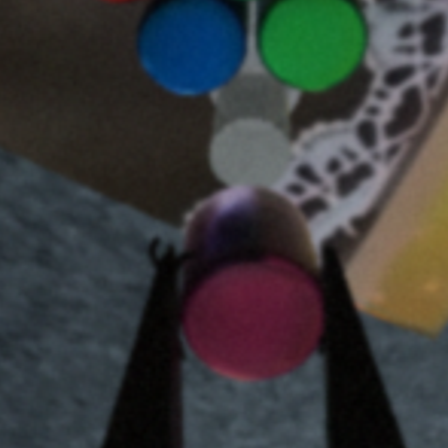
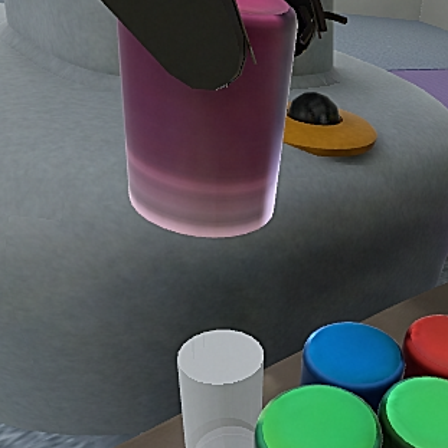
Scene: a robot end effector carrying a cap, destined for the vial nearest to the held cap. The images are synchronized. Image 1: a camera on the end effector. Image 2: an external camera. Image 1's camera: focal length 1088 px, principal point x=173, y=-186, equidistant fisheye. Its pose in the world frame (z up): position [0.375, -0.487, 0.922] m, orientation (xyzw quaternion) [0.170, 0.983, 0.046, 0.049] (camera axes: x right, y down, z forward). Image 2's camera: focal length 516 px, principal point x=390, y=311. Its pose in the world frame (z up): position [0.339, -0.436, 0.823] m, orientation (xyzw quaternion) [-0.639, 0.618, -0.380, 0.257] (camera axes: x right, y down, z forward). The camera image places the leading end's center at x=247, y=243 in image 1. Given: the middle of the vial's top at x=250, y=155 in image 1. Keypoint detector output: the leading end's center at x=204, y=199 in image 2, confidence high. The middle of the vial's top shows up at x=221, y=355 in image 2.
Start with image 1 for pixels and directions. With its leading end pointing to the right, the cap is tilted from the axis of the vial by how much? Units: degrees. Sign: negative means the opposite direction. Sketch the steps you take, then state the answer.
Leading end at x=247, y=243
20 mm back along its center line: x=253, y=308
If it were straight, that would be at x=244, y=324
The difference has a component of 8.3 px to the right
At about 8.7 px/mm, that's 8.3 / 8.7 = 1.0 mm
Its tail end leans asin(1.0 / 20) = 3° that way, so its leading end points to the left
Final answer: -3

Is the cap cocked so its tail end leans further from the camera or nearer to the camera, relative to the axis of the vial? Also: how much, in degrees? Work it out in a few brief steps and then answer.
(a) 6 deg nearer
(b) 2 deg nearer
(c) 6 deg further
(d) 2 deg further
If it were straight, the cap would be seen about 29° from end-on
It's seen about 23° from end-on
Its tail end leans 29 - 23 = 6° nearer to the camera, so its leading end points further from the camera
Final answer: a

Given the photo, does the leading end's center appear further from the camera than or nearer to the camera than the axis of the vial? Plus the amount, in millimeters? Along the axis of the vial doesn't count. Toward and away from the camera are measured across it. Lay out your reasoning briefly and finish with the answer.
Image 1: leading end at x=247, y=243, vial at x=250, y=155
Image 2: leading end at x=204, y=199, vial at x=221, y=355
Let g be the gap along the axis, d the offset away from image 1's camera, and s the offset to the right in image 1
s ≈ 0.1 mm
In image 1 it looks 11.9 mm out along the axis: 0.41 g + 0.91 d = 11.9
In image 2 it looks 19.6 mm out along the axis: 0.75 g + 0.36 d - 0.56 s = 19.6
Solving: g = 25.4 mm, d = 1.6 mm
Final answer: further, 1.6 mm
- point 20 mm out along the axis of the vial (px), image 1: x=248, y=214
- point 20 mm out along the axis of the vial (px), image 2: x=218, y=241
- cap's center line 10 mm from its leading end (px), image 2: x=207, y=122
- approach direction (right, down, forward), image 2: [-0.17, 0.80, 0.58]
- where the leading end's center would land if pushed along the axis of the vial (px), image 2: x=211, y=352
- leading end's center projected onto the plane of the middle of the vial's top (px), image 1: x=250, y=165

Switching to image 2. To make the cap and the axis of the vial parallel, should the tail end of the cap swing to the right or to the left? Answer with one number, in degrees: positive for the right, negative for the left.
-4

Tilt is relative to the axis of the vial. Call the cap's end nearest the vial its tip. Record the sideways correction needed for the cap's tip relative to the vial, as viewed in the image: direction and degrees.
Right, 4°
